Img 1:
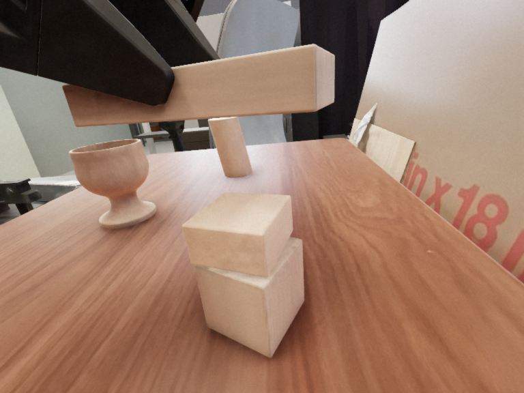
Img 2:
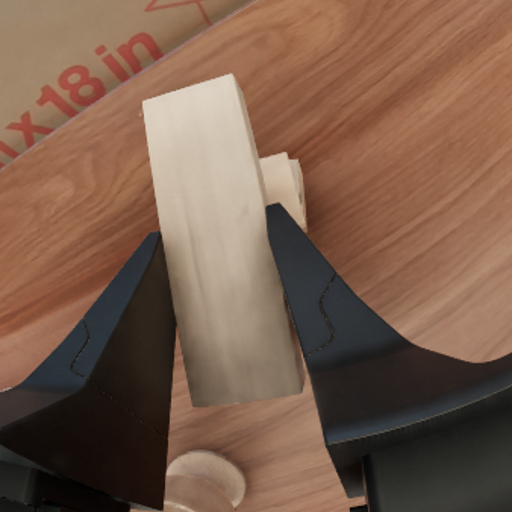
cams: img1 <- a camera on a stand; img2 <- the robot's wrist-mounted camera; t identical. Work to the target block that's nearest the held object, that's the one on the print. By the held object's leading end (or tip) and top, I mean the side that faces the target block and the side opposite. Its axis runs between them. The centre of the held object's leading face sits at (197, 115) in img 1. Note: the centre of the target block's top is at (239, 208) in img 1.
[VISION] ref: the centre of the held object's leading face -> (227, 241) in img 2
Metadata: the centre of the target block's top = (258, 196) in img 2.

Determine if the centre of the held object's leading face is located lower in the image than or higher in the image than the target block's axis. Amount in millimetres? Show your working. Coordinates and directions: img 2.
Leading end at (227, 241), target block at (258, 196)
Gap along the axis ≈ 30.7 mm
Pushed straight on, it lands at (245, 244)
Its miss has a component of 47.3 px toward the bottom of the picture
Scale that way ≈ 2.68 px/mm
Offset = 47.3 / 2.68 = 17.6 mm
So: Lower, 17.6 mm
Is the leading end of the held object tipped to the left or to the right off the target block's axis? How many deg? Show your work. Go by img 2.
Leading end at (227, 241)
10 mm back along its center line: (218, 239)
If it were straight, that would be at (219, 239)
The difference has a component of 0.2 px to the left
At about 3.6 px/mm, that's 0.2 / 3.6 = 0.1 mm
Its top leans asin(0.1 / 10) = 1° that way, so its leading end points to the right
So: Right, 1 deg
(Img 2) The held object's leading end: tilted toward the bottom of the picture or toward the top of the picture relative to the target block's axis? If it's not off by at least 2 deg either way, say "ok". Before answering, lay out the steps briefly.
Leading end at (227, 241)
10 mm back along its center line: (218, 239)
If it were straight, that would be at (219, 239)
The difference has a component of 0.2 px toward the top of the picture
At about 3.67 px/mm, that's 0.2 / 3.67 = 0.1 mm
Its top leans asin(0.1 / 10) = 1° that way, so its leading end points toward the bottom of the picture
So: ok
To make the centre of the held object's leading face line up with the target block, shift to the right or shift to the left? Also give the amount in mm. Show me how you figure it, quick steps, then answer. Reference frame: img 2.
Leading end at (227, 241), target block at (258, 196)
Gap along the axis ≈ 30.7 mm
Pushed straight on, it lands at (245, 244)
Its miss has a component of 13.9 px to the left
Scale that way ≈ 2.68 px/mm
Offset = 13.9 / 2.68 = 5.2 mm
So: Right, 5.2 mm
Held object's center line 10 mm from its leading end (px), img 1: (192, 85)
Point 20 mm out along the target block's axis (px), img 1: (231, 150)
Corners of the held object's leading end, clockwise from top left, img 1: (74, 127), (136, 117), (334, 102), (317, 111)
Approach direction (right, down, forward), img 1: [0.10, 0.92, 0.37]
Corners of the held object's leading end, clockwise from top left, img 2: (159, 116), (242, 91), (306, 378), (207, 392)
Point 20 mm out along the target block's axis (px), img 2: (249, 187)
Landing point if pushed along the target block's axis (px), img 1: (212, 196)
